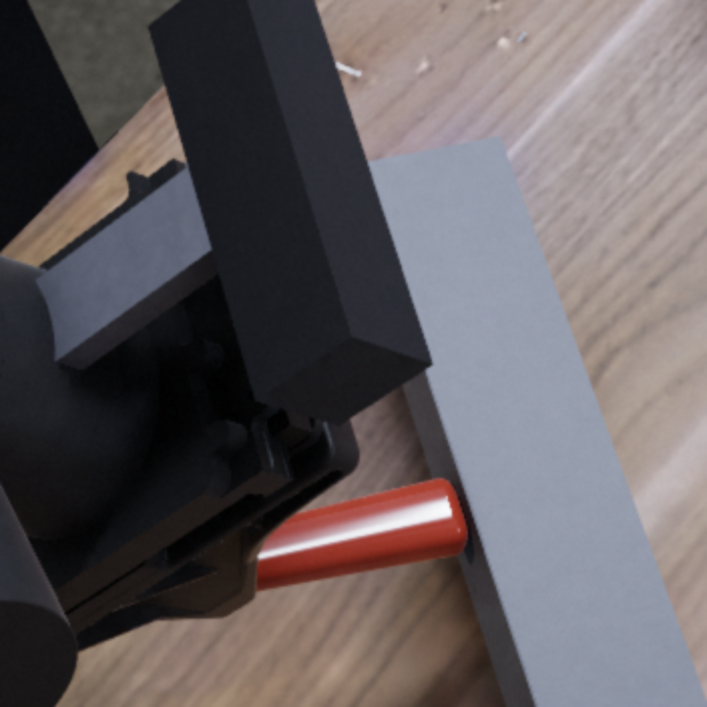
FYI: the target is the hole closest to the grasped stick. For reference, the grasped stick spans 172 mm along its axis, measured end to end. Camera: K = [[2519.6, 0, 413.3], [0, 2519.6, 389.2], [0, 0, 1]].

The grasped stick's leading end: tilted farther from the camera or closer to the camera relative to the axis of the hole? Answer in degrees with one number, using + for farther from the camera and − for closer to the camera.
0

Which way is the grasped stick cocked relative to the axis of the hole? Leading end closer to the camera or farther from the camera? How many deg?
0 deg

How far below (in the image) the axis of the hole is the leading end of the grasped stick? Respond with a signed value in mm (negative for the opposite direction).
-2.8

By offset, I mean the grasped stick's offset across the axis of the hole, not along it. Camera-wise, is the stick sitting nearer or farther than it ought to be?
nearer

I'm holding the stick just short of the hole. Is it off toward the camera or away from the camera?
It's off toward the camera.

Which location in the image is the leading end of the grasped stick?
(461, 513)

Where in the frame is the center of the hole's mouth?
(461, 524)

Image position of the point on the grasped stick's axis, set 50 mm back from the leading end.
(276, 554)

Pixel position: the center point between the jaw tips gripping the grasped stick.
(230, 568)

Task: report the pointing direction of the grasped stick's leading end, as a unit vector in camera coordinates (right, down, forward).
[0.96, -0.20, 0.20]

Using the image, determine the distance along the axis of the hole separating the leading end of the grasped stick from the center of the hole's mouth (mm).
1.8 mm

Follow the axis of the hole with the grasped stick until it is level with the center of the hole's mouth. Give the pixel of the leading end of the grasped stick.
(467, 512)

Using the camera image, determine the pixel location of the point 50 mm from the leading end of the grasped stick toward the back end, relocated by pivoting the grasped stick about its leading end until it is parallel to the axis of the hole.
(276, 554)
